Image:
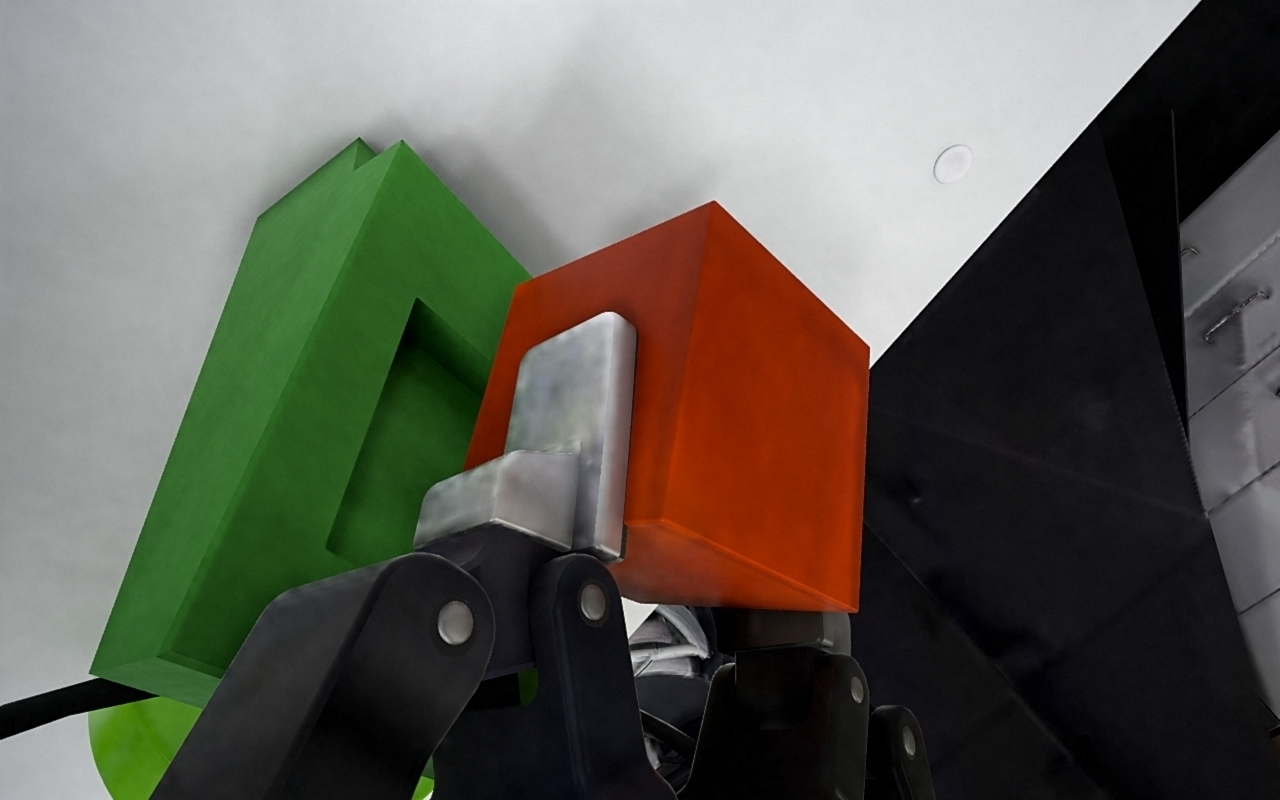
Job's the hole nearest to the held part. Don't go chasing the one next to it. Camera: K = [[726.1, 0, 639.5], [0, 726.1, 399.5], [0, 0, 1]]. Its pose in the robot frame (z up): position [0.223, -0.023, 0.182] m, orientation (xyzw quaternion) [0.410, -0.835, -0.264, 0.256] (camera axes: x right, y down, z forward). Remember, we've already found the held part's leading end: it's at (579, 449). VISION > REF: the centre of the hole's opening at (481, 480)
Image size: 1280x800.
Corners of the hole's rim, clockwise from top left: (416, 295), (577, 438), (545, 664), (323, 548)
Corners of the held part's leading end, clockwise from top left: (514, 284), (676, 389), (640, 604), (442, 535)
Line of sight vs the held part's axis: 42°
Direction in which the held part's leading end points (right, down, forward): [-0.72, 0.17, 0.67]
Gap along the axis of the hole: 12.5 mm
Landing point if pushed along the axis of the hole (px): (532, 465)
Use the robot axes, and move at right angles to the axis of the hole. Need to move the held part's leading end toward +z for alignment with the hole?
Yes
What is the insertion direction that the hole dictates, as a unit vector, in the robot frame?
[0.00, 0.95, -0.31]
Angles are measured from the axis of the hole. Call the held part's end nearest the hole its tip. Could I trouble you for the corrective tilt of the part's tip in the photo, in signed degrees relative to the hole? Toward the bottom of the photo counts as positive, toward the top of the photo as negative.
+5°
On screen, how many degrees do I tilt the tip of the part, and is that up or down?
5°, down
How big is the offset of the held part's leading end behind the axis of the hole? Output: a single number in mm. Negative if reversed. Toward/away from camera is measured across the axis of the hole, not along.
17.3
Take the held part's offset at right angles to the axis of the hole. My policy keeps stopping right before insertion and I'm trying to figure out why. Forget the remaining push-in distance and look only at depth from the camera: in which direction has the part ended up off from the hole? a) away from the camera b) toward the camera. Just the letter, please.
a
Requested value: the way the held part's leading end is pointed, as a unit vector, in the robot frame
[-0.14, 0.83, -0.53]
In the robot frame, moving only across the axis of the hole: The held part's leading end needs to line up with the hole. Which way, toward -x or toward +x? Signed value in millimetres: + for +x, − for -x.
13.2
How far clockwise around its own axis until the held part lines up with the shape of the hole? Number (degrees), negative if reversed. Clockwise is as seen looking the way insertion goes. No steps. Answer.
8
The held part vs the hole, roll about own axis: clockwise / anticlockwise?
Anticlockwise
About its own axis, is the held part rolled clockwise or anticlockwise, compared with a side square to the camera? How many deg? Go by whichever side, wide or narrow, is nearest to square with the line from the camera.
Clockwise, 29°
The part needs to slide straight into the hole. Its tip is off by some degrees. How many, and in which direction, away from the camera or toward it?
15 degrees, away from the camera.
